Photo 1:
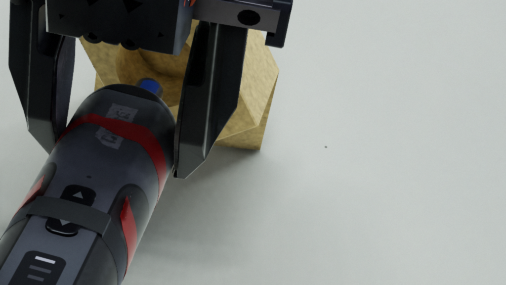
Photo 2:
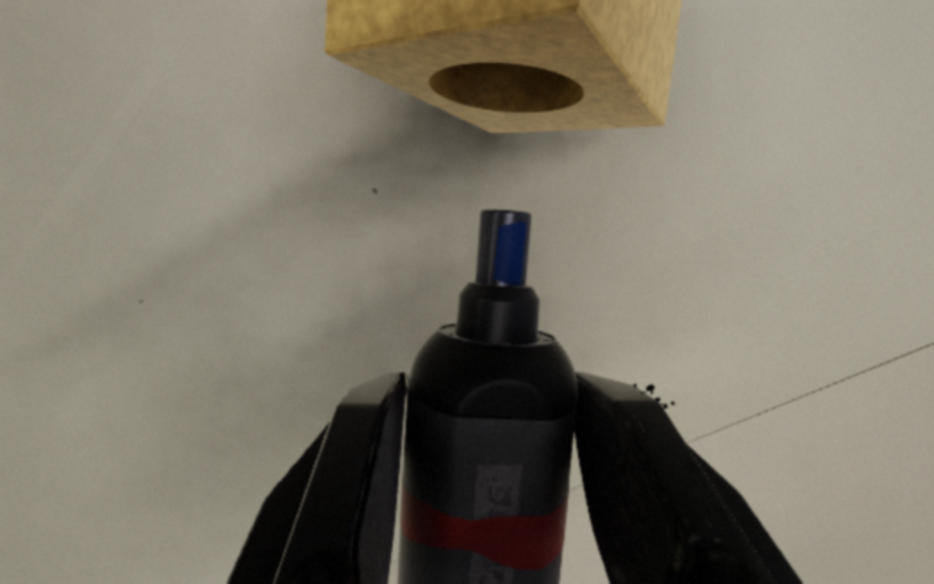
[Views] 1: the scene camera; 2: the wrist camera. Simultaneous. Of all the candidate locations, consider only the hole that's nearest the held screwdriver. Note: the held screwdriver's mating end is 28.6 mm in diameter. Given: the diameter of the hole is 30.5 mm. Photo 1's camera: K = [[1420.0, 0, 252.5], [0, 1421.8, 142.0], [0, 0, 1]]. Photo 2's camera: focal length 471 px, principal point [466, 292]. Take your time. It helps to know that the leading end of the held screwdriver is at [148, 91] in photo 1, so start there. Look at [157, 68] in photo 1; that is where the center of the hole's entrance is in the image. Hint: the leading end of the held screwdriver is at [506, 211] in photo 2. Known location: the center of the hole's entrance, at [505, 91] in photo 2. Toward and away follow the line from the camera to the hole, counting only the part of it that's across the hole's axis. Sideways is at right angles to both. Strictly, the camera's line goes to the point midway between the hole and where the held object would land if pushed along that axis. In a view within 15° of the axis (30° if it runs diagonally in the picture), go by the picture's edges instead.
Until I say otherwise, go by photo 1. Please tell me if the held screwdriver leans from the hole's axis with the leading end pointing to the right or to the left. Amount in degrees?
Left, 1 deg
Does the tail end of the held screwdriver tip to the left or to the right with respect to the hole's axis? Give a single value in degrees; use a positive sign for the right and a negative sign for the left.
+1
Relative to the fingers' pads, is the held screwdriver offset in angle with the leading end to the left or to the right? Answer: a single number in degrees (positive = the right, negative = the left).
+3
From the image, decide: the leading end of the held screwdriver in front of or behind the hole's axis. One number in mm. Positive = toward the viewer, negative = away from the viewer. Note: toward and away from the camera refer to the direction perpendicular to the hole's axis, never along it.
+3
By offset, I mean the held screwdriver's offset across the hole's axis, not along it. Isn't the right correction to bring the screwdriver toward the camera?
No
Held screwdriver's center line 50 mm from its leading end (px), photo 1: [113, 159]
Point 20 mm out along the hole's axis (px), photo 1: [144, 92]
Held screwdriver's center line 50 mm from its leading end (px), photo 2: [486, 451]
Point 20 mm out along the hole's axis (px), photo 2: [496, 193]
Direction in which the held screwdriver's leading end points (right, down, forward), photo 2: [0.07, -0.99, -0.12]
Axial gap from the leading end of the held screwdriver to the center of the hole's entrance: 24 mm
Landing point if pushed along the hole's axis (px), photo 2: [518, 88]
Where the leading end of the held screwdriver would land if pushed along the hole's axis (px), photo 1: [164, 63]
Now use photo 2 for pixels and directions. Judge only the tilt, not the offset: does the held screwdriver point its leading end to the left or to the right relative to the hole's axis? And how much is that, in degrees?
Left, 1 deg
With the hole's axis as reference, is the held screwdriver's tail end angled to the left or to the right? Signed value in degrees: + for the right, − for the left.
+1
